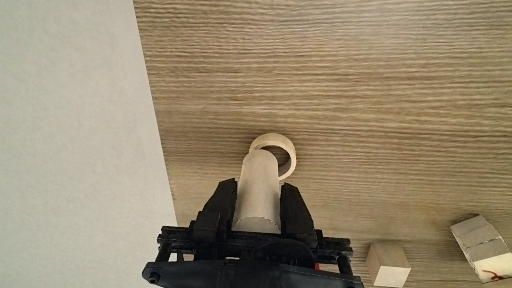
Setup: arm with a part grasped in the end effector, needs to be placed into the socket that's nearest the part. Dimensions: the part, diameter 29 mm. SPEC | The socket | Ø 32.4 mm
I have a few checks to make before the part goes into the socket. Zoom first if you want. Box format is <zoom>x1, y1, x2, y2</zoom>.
<zoom>170, 118, 340, 288</zoom>
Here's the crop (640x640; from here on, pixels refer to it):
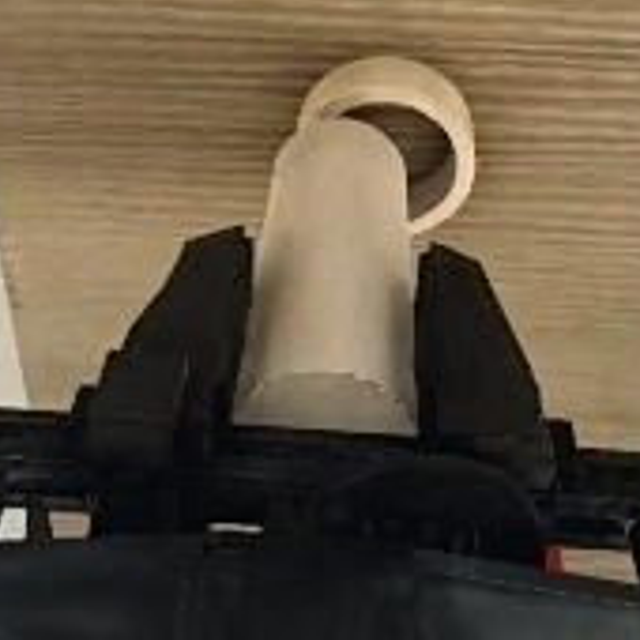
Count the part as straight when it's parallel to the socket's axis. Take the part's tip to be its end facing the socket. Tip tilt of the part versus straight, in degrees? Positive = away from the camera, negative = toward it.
+7°
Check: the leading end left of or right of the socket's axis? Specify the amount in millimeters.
9.7 mm left
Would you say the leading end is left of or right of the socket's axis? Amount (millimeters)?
9.7 mm left
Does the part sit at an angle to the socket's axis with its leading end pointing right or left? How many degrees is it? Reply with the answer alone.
1° left
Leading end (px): (339, 177)
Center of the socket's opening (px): (383, 166)
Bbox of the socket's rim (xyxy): [311, 103, 457, 225]
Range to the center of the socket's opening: 25.5 cm
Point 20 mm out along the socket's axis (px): (382, 218)
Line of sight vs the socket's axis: 33°
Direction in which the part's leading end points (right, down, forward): [0.04, -0.38, 0.92]
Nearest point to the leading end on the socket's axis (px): (383, 179)
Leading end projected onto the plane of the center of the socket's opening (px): (340, 164)
